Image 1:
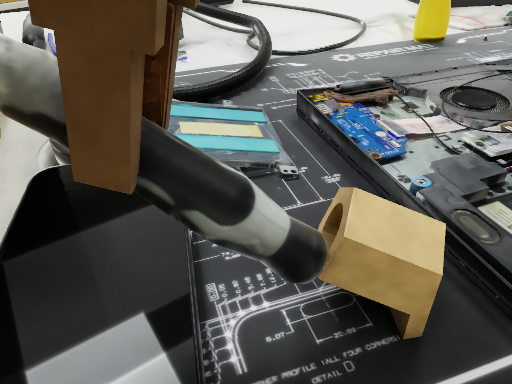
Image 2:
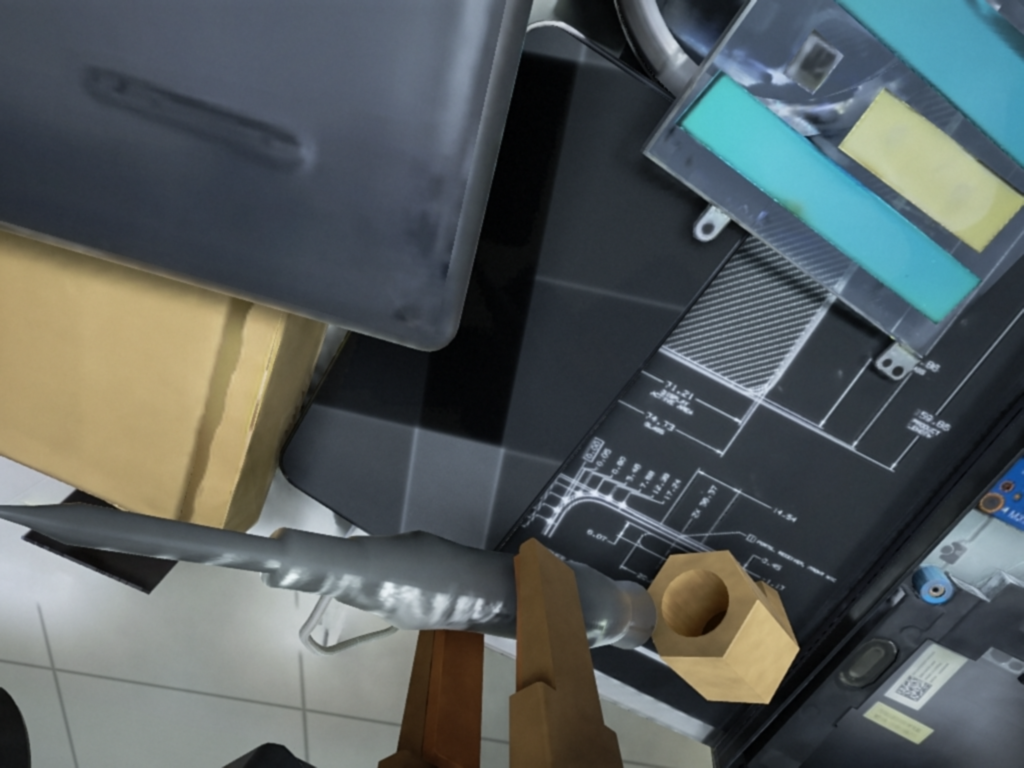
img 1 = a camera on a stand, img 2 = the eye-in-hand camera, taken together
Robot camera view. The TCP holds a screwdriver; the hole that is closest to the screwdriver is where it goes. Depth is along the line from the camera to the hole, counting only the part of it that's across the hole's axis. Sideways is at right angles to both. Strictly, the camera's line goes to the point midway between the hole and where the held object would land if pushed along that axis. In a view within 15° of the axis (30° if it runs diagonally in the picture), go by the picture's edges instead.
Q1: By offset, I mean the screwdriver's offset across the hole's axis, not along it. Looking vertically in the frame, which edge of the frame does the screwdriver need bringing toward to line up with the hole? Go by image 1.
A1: The top edge
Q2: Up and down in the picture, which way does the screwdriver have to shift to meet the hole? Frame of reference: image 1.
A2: Up
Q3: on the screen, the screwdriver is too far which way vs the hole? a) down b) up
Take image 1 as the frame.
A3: a
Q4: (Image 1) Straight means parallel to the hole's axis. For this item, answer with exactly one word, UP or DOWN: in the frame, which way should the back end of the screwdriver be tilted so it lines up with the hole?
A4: DOWN
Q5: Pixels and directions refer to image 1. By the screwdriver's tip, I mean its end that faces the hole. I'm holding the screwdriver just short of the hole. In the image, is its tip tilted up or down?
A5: Down
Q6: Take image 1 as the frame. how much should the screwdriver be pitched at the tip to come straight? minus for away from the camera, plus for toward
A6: +18°
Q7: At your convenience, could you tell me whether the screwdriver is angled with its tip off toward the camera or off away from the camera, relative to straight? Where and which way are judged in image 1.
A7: Away
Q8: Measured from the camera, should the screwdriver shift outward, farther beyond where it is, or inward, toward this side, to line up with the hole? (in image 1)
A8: Outward
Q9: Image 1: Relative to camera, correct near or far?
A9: Far
